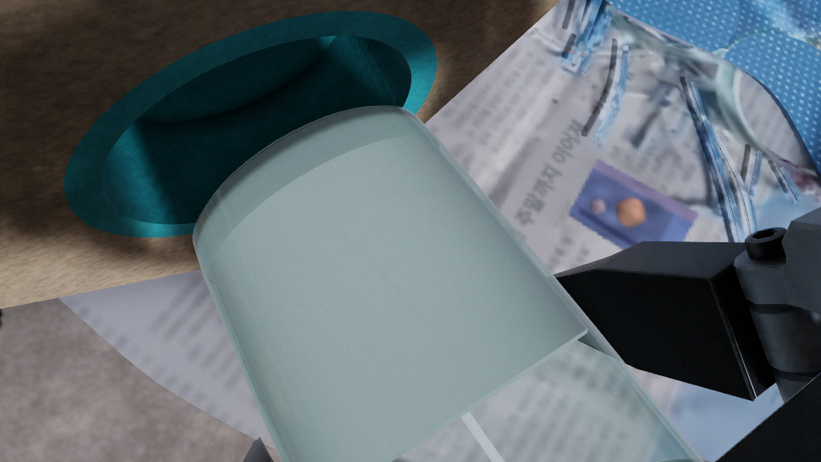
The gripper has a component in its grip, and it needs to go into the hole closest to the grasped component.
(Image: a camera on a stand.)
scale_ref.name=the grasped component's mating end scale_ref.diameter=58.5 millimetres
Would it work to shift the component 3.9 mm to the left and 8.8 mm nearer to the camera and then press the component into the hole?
Not yet. Swing the component's rear end 5° to the left and 3° further from the camera, pivoting on its leading end. Then make that move, and guide it straight in.
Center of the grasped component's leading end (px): [310, 185]
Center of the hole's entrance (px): [268, 143]
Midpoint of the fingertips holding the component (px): [398, 368]
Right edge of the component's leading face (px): [417, 124]
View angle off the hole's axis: 65°
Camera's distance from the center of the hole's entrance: 13.4 cm
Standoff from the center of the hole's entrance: 8.4 mm
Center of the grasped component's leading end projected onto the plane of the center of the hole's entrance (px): [294, 151]
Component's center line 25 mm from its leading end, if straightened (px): [361, 290]
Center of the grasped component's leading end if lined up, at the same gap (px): [285, 179]
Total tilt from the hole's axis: 6°
